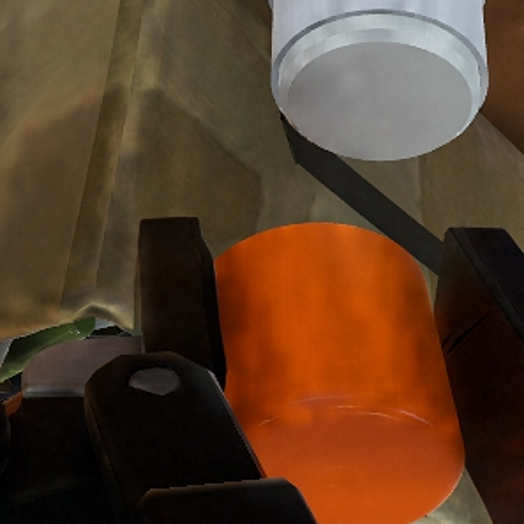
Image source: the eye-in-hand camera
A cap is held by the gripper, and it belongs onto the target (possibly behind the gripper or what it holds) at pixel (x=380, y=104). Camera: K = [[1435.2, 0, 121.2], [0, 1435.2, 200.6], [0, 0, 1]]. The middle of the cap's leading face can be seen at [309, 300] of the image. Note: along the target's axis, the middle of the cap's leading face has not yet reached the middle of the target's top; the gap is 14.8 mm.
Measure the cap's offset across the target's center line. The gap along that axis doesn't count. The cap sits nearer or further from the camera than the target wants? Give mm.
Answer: Further, 18 mm.

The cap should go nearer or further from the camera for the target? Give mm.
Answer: Nearer, 18 mm.

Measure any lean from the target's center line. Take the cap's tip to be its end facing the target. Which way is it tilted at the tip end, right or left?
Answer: left

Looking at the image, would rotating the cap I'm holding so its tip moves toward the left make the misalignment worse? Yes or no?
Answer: Yes

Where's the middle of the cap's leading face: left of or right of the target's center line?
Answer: Left

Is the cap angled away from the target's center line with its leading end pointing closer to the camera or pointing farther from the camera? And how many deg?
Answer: 7 deg farther

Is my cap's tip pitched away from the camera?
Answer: Yes.

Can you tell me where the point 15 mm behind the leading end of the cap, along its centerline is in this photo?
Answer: [322, 401]

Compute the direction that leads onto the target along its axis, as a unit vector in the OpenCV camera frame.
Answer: [0.10, -0.79, 0.60]

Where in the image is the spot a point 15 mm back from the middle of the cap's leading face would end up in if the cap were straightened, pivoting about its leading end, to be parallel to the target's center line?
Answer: [306, 411]

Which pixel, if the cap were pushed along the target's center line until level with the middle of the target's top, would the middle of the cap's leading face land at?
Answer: [311, 201]

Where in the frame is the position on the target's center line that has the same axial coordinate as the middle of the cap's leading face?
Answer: [381, 208]
